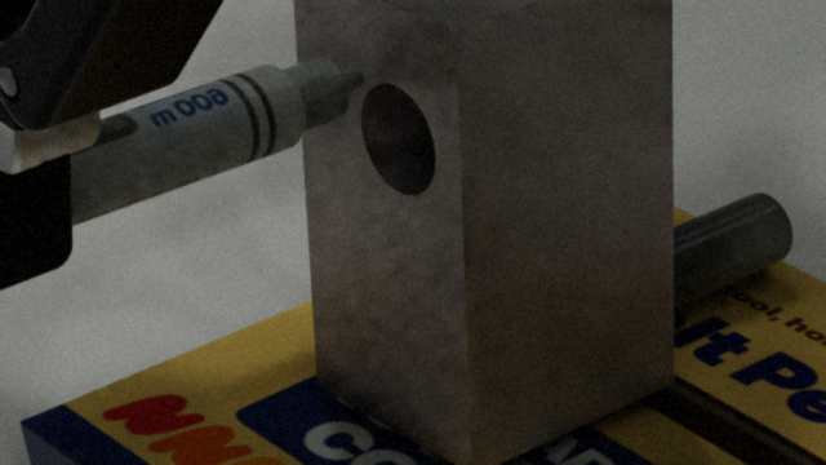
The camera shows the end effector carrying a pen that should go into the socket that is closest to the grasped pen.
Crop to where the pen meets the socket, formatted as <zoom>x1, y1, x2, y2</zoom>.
<zoom>140, 0, 580, 440</zoom>
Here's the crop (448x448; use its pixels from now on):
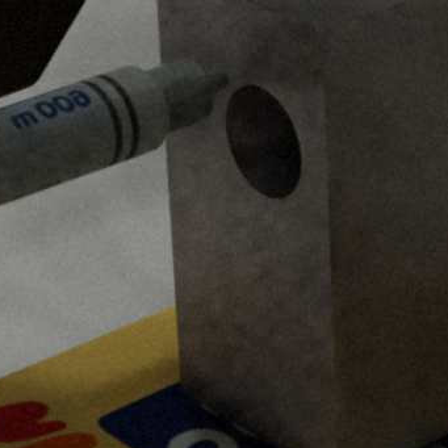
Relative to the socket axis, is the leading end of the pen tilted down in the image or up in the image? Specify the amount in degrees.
0°
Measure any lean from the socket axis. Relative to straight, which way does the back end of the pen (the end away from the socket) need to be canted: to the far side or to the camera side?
Far side
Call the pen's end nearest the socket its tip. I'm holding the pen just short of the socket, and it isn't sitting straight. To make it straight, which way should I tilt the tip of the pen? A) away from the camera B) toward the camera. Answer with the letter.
B
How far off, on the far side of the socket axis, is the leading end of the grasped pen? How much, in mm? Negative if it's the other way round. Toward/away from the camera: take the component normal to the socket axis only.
1.6
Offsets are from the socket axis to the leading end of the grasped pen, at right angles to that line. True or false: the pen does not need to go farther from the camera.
True
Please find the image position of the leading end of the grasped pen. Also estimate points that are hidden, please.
(226, 78)
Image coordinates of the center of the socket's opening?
(263, 142)
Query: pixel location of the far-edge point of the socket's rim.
(231, 153)
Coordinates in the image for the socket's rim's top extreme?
(242, 86)
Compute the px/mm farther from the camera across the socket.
3.2
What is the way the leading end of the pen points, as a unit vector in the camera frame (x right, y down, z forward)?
[0.76, -0.29, 0.58]
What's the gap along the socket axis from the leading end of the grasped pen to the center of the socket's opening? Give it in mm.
1.6 mm
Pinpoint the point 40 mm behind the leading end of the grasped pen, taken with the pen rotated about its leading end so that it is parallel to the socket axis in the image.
(45, 142)
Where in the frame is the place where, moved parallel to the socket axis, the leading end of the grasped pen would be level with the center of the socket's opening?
(233, 75)
